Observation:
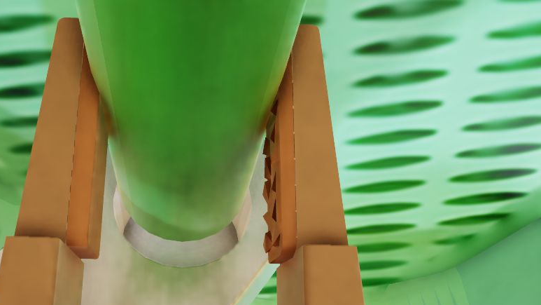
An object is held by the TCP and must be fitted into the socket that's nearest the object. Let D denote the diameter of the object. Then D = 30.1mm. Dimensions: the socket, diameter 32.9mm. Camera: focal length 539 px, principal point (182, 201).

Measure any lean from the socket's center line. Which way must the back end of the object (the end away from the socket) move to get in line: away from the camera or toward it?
Away from the camera

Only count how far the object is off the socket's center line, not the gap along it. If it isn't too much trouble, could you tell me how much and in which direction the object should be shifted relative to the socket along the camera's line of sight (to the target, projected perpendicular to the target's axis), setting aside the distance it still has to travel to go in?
3.7 mm toward the camera

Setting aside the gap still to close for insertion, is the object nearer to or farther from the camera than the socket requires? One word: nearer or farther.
farther
